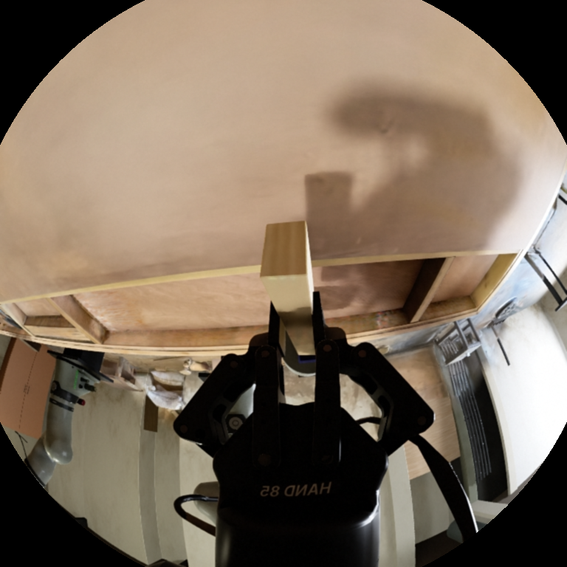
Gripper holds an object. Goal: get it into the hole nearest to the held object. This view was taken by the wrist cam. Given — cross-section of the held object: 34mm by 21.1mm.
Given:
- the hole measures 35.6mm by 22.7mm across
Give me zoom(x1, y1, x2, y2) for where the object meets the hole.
zoom(260, 290, 360, 390)
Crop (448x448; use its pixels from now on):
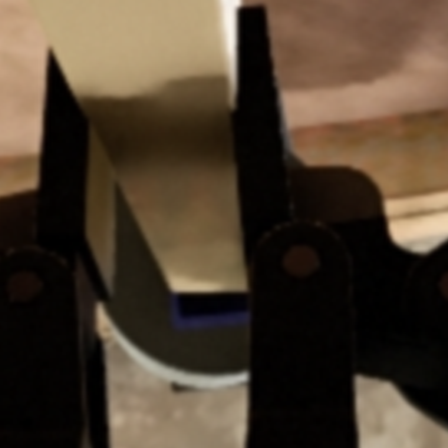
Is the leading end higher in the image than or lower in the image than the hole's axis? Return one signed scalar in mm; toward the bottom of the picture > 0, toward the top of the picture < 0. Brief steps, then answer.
Leading end at (214, 226), hole at (216, 248)
Gap along the axis ≈ 15.7 mm
Pushed straight in, it lands at (211, 239)
Its miss has a component of 9.3 px toward the top of the picture
Scale that way ≈ 3.61 px/mm
Offset = 9.3 / 3.61 = 2.6 mm
So: -2.6
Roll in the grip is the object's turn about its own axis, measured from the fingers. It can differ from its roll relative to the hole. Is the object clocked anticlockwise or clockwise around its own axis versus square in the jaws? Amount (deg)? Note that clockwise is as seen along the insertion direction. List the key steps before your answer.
Across its leading end, its midline runs from (173, 227) to (255, 225)
Square in the fingers, that would run from (173, 230) to (255, 223)
So it's rolled about 4° clockwise
So: Clockwise, 4°
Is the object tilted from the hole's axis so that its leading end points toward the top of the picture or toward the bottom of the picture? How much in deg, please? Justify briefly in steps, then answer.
Leading end at (214, 226)
50 mm back along its center line: (199, 162)
If it were straight, that would be at (226, 172)
The difference has a component of 11.6 px toward the top of the picture
At about 4.64 px/mm, that's 11.6 / 4.64 = 2.5 mm
Its back end leans asin(2.5 / 50) = 3° that way, so its leading end points toward the bottom of the picture
So: Down, 3°
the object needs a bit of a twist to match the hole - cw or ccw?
ccw
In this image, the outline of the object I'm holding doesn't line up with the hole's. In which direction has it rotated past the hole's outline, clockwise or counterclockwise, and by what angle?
Clockwise, 5°.
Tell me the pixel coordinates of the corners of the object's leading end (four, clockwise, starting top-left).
(174, 164), (254, 162), (256, 291), (171, 292)
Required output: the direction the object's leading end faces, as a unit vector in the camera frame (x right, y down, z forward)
[0.17, 0.51, 0.85]
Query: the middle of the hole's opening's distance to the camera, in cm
26.5 cm
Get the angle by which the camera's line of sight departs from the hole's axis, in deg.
12°
